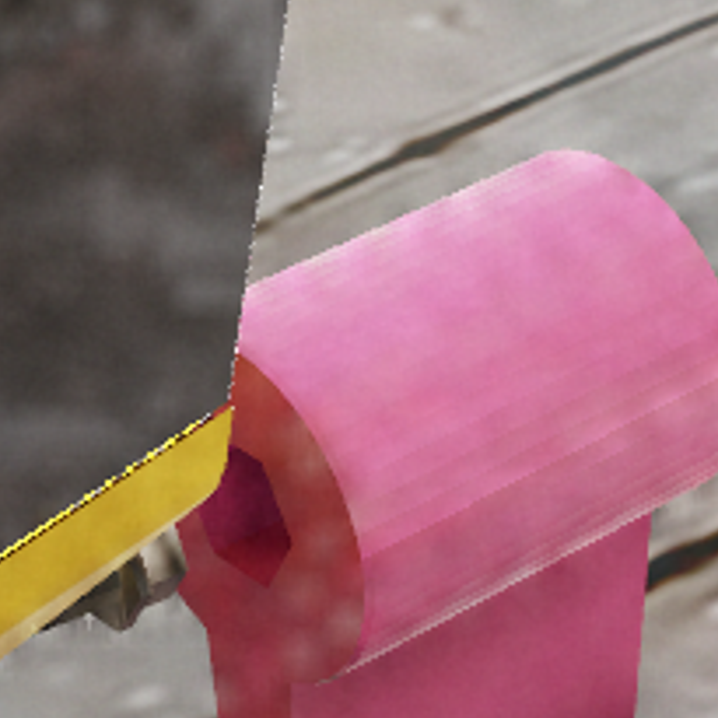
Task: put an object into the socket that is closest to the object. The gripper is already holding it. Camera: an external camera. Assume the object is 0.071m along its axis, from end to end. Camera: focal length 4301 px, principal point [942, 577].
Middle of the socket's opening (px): [237, 508]
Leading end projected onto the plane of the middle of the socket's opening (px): [233, 508]
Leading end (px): [155, 547]
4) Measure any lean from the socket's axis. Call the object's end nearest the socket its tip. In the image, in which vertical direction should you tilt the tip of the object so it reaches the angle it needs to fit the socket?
Up
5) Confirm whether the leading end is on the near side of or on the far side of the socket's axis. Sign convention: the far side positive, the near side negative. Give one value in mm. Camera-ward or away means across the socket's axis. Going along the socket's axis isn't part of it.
0.5
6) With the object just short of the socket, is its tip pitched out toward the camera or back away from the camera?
Back away from the camera
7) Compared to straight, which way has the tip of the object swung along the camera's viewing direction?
Away from the camera
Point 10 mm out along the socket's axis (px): [117, 567]
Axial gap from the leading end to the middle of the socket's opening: 6.6 mm
